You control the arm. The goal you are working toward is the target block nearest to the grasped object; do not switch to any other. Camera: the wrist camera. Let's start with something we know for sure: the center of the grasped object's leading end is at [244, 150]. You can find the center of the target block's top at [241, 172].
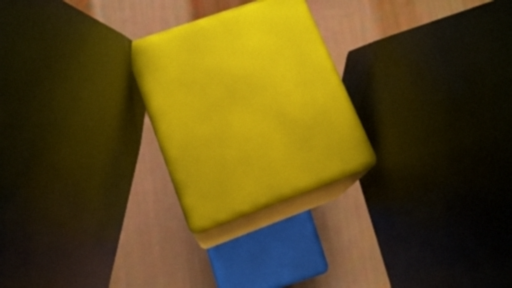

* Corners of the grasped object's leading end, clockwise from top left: [149, 106], [282, 60], [342, 197], [201, 251]
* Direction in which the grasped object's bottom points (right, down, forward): [-0.04, 0.26, 0.96]
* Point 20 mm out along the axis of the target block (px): [243, 160]
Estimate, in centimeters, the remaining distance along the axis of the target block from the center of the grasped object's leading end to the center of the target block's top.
Hard to tell when looking along the axis: roughly 2.30 to 3.90 cm. A look from the side would help.
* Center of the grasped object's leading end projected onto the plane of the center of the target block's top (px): [242, 171]
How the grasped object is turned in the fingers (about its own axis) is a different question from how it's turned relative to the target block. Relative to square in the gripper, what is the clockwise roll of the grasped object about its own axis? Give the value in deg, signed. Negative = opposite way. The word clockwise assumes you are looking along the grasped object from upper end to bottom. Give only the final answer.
-20.5
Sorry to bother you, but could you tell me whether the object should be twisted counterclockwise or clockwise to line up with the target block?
Clockwise
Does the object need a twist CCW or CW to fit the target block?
It needs a 3.9° twist CW.
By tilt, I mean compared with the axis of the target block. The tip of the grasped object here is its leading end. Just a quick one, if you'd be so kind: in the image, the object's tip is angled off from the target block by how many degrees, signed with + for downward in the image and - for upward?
+4.9°
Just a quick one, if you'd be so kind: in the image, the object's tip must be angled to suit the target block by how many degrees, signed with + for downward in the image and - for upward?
-4.9°
